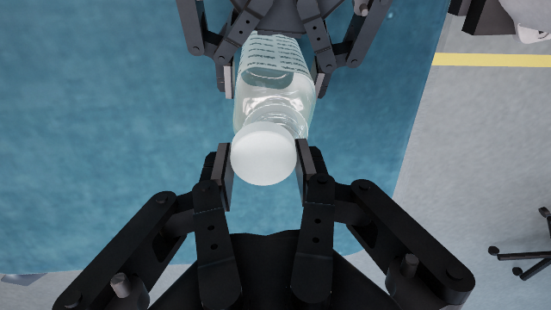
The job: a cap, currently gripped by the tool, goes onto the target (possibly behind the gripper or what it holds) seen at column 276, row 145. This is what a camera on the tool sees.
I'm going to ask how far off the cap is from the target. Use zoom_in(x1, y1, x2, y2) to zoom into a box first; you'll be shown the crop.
zoom_in(210, 110, 330, 230)
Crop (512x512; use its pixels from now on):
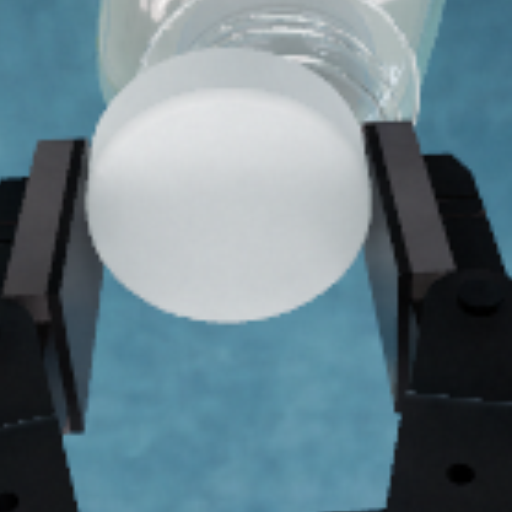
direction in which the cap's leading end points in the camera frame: [-0.05, -0.57, 0.82]
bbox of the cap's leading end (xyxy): [90, 46, 364, 276]
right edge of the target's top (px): (393, 145)

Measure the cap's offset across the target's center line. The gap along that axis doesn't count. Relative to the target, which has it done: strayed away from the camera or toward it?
toward

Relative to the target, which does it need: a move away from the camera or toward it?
away
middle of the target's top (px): (282, 152)
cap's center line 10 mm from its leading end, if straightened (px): (229, 210)
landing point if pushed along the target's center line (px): (228, 149)

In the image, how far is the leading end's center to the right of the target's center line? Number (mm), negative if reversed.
-7.9

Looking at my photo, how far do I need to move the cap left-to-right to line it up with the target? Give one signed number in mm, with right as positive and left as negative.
+7.9 mm
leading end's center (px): (228, 169)
